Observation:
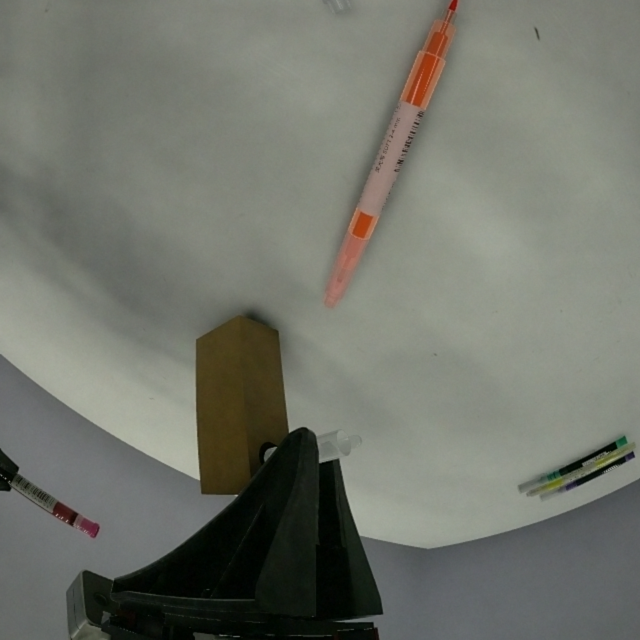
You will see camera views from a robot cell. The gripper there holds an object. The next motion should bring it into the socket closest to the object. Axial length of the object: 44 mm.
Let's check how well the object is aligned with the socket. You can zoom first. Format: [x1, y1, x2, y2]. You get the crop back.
[240, 420, 380, 560]
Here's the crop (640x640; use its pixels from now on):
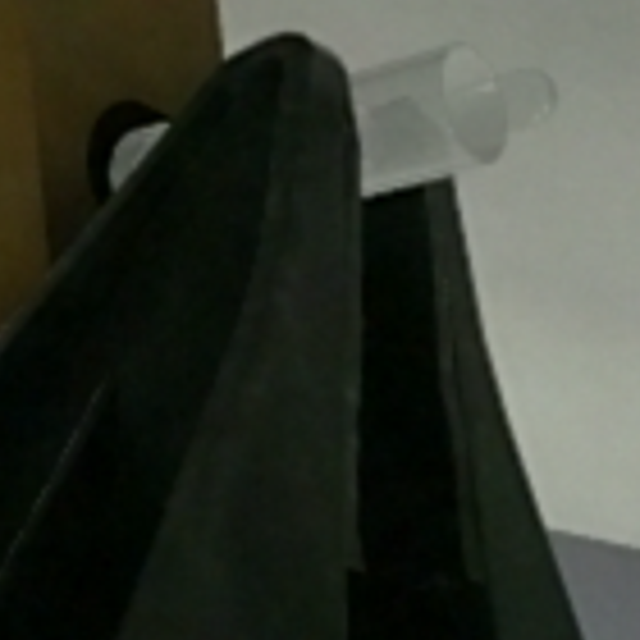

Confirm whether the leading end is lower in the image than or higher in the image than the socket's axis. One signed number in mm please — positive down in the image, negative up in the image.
2

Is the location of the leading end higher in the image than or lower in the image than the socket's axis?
lower

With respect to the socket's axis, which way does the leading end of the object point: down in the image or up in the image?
down

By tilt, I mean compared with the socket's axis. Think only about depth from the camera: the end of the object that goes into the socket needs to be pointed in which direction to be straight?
Away from the camera

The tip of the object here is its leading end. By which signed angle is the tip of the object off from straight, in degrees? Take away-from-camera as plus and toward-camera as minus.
-3.1°
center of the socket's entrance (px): x=150, y=167
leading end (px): x=159, y=184
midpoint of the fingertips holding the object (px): x=260, y=131
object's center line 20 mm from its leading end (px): x=312, y=148
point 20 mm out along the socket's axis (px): x=297, y=144
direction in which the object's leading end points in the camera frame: [-0.82, 0.41, 0.41]

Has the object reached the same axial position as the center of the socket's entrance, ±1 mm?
yes
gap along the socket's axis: 1 mm
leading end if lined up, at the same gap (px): x=155, y=166
